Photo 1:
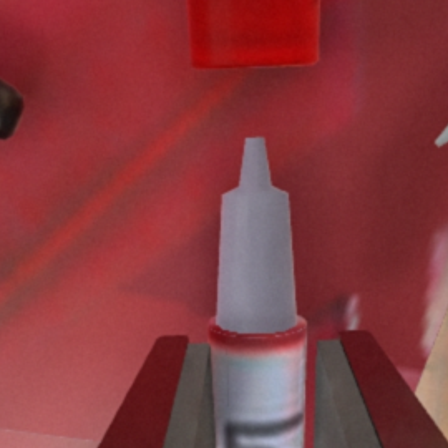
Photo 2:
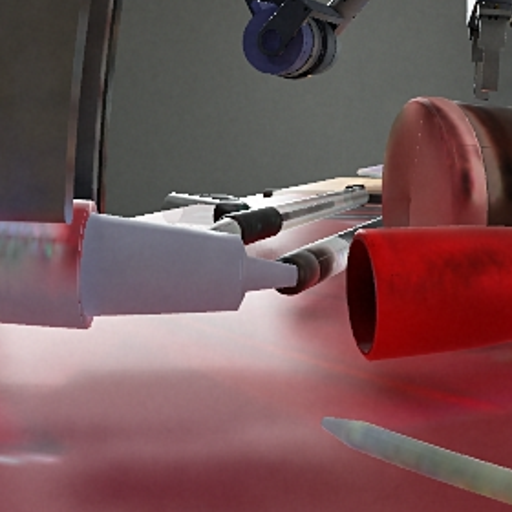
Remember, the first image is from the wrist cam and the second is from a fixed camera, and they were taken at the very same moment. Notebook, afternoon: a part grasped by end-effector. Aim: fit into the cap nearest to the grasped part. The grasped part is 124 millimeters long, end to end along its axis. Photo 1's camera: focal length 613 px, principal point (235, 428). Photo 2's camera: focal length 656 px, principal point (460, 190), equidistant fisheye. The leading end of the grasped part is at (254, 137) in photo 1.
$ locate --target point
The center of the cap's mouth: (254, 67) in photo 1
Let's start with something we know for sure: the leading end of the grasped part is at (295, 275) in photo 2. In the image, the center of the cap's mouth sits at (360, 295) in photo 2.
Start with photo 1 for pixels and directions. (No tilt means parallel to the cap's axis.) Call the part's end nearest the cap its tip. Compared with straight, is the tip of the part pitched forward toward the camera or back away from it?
The tip is pitched back away from the camera.

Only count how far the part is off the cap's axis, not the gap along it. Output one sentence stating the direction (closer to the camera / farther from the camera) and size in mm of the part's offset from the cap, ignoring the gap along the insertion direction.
The part is 3 mm closer to the camera.

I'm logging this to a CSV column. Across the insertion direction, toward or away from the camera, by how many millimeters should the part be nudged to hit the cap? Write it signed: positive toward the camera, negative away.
-3

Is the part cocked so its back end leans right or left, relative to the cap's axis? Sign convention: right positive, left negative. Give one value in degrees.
-1

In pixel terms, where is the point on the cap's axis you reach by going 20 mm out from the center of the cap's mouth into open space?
(257, 229)

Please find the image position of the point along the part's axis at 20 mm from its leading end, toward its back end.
(255, 292)

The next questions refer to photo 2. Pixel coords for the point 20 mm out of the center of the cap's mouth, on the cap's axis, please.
(193, 304)

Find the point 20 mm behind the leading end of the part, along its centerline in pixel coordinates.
(126, 267)

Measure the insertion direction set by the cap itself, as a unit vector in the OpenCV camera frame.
[0.92, -0.01, 0.40]

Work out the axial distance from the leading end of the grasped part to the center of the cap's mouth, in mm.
8

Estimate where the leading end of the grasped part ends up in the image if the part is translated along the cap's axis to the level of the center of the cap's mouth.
(359, 272)

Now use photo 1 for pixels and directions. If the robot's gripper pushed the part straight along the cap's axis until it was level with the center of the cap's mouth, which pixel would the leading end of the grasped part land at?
(253, 67)
